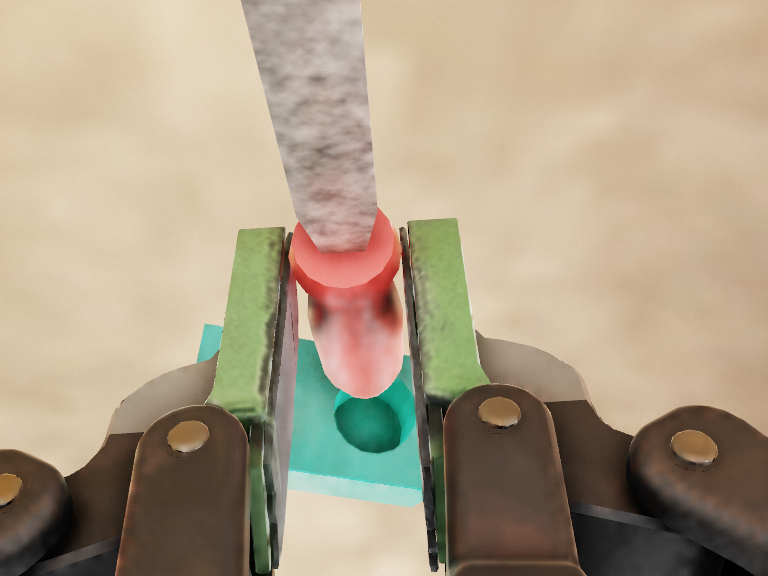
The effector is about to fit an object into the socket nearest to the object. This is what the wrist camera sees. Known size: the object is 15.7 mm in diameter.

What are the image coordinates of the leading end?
[364, 370]
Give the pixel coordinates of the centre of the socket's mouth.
[375, 411]
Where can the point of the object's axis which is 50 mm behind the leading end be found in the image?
[348, 275]
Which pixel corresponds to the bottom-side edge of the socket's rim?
[375, 453]
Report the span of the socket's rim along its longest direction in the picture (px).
84 px
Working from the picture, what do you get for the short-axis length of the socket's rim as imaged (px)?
81 px
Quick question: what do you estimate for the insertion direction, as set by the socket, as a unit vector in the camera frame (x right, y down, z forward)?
[-0.10, 0.32, 0.94]
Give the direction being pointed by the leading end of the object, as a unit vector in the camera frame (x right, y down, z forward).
[0.03, 0.37, 0.93]
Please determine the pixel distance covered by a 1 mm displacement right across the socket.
4.9
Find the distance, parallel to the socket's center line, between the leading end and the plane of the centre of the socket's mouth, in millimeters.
Can't tell exactly when looking along the axis: roughly 0 to 18 mm. A side view would help.
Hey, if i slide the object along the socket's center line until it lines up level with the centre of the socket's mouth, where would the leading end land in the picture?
[363, 372]
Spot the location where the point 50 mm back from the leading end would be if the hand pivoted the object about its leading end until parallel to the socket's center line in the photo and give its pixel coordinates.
[392, 293]
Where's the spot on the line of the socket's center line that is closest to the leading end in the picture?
[376, 409]
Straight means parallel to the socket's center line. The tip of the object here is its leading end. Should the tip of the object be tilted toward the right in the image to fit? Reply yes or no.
no
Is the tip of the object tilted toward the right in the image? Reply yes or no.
yes
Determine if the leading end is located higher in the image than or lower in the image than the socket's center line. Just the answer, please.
higher
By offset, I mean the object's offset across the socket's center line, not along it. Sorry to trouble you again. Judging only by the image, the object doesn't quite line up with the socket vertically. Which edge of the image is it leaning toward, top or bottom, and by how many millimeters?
Top, 8 mm
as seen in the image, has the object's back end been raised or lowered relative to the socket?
it's been raised.
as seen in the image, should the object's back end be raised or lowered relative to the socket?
it should be lowered.
